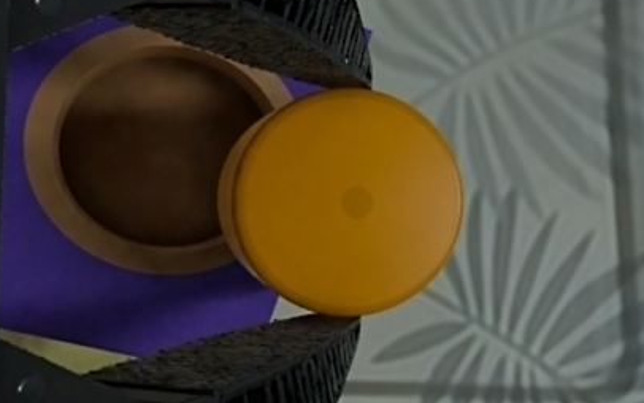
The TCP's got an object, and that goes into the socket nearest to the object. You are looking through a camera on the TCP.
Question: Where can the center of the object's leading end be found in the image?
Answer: [324, 199]
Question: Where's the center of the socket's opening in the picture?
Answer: [176, 149]
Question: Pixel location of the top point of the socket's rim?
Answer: [174, 45]
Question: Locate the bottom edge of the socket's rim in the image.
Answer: [177, 252]
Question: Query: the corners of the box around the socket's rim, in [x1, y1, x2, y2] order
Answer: [52, 46, 284, 252]
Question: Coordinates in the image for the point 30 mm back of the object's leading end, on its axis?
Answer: [350, 202]
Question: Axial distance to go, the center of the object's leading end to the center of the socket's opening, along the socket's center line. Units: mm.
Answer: Can't tell exactly from nearly end-on: roughly 11 to 37 mm. A look from the side would settle it.
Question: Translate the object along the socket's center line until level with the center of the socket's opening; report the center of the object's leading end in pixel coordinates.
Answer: [310, 198]
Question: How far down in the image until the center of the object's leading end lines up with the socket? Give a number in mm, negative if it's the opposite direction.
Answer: -13.8
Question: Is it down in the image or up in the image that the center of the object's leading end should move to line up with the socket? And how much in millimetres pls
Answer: up, 13.8 mm
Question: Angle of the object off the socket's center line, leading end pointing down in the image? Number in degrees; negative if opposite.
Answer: 0
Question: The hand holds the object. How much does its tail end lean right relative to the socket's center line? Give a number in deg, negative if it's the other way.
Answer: 0
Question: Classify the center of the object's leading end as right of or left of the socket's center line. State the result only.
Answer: right
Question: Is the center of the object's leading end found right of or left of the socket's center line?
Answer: right
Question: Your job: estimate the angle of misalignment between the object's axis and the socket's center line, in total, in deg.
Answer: 0 degrees
